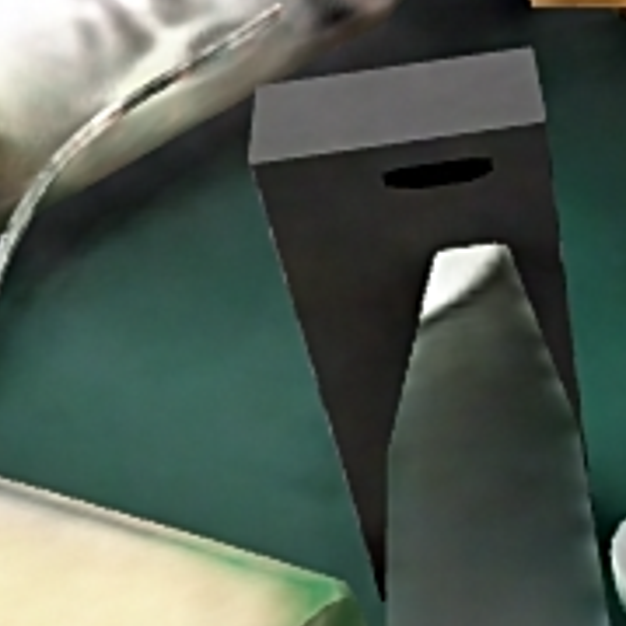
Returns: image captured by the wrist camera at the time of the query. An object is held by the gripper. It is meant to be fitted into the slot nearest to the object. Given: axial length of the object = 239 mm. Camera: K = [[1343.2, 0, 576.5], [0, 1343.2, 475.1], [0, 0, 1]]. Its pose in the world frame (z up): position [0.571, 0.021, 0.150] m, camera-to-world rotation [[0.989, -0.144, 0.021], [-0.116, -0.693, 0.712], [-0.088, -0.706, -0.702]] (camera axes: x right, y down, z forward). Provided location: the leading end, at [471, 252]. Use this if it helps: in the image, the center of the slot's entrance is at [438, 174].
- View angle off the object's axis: 34°
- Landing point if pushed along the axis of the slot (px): [470, 242]

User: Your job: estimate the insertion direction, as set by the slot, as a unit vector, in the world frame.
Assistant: [0.00, 1.00, 0.00]

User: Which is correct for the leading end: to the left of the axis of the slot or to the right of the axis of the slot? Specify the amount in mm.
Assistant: Right, 3 mm

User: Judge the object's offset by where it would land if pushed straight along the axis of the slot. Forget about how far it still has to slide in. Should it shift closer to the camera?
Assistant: Yes

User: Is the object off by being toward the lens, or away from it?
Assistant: Away from the lens, 9 mm.
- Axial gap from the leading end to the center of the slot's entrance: 2 mm

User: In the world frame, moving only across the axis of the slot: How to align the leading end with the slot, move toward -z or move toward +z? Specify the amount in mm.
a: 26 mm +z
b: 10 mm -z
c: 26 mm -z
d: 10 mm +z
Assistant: d

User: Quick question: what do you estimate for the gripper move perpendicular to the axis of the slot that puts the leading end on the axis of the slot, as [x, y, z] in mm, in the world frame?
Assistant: [-2.3, 0.0, 9.5]

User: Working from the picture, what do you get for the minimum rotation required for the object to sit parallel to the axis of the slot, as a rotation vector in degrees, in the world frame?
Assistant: [1, 0, -1]

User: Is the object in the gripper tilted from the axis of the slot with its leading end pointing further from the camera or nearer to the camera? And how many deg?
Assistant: Further, 1°
